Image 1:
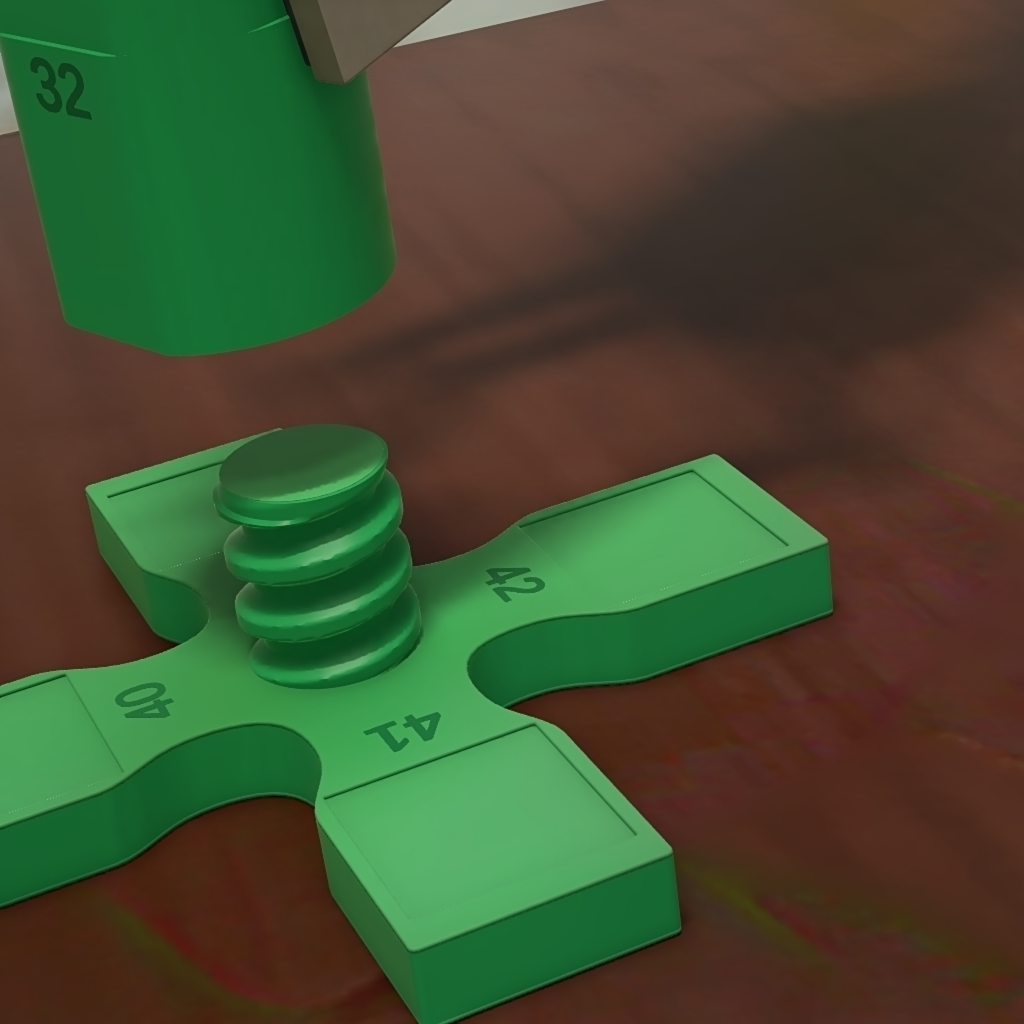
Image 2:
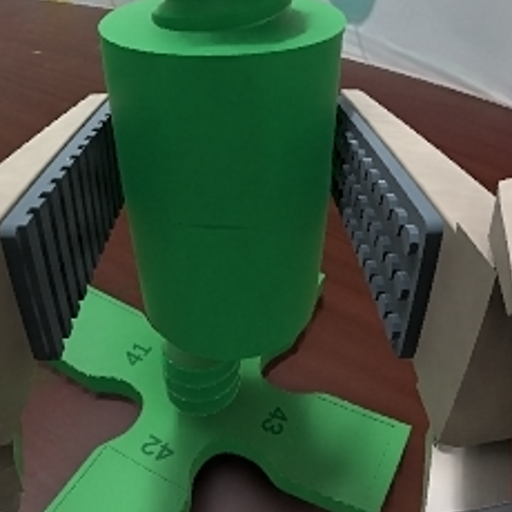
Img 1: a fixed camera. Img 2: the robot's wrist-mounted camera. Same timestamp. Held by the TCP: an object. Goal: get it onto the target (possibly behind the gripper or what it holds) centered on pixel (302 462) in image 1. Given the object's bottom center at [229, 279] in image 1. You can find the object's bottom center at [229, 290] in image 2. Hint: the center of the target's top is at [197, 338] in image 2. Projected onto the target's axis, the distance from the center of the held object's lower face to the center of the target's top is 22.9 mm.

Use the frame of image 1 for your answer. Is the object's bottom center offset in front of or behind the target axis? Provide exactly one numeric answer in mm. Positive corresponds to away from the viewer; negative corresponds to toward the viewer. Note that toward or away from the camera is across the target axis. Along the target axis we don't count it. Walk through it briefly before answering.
Image 1: bottom at [229, 279], target at [302, 462]
Image 2: bottom at [229, 290], target at [197, 338]
Let g be the gap along the axis, d the offset away from image 1's camera, and s the offset to the right in image 1
s ≈ -4.7 mm
In image 1 it looks 24.1 mm out along the axis: 0.9 g + 0.44 d = 24.1
In image 2 it looks 11.1 mm out along the axis: 0.59 g - 0.62 d - 0.52 s = 11.1
Solving: g = 22.9 mm, d = 7.9 mm
Final answer: 7.9

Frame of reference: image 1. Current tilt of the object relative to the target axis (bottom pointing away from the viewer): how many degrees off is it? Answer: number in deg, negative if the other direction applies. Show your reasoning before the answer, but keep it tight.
Bottom at [229, 279]
30 mm back along its center line: [184, 49]
If it were straight, that would be at [185, 47]
The difference has a component of 2.2 px toward the viewer
At about 2.41 px/mm, that's 2.2 / 2.41 = 0.9 mm
Its tail end leans asin(0.9 / 30) = 2° that way, so its bottom points away from the viewer
Final answer: 2
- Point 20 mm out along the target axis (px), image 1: [275, 318]
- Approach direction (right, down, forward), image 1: [0.12, 0.87, 0.47]
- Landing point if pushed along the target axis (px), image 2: [229, 344]
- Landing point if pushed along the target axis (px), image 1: [261, 442]

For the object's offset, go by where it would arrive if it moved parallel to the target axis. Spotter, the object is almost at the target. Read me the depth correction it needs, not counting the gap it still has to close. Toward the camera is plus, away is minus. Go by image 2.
-2.7 mm

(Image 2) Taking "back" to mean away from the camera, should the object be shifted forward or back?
back
